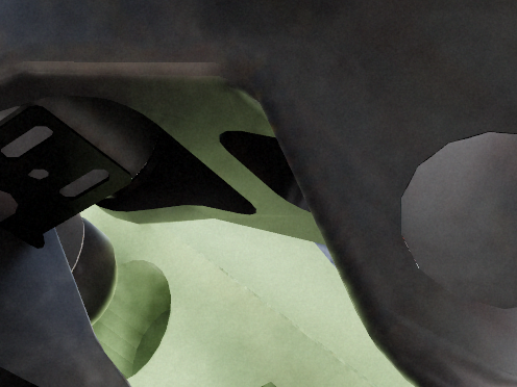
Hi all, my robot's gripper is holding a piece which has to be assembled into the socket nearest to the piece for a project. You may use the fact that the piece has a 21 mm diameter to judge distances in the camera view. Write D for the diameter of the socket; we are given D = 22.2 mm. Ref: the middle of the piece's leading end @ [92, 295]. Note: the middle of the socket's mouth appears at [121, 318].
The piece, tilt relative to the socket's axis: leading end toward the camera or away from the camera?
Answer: toward
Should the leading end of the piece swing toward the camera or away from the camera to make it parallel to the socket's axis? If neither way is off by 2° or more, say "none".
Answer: away
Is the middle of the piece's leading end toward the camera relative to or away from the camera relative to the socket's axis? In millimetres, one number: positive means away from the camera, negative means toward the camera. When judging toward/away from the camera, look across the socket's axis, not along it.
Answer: 7.7
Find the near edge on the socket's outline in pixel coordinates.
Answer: [158, 346]
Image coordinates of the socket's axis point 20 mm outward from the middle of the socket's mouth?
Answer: [44, 260]
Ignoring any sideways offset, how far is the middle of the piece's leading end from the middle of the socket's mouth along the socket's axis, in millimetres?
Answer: 2.0 mm
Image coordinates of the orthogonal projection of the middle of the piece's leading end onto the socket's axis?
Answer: [113, 313]
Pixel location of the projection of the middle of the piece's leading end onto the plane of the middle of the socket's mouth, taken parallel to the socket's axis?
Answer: [99, 300]
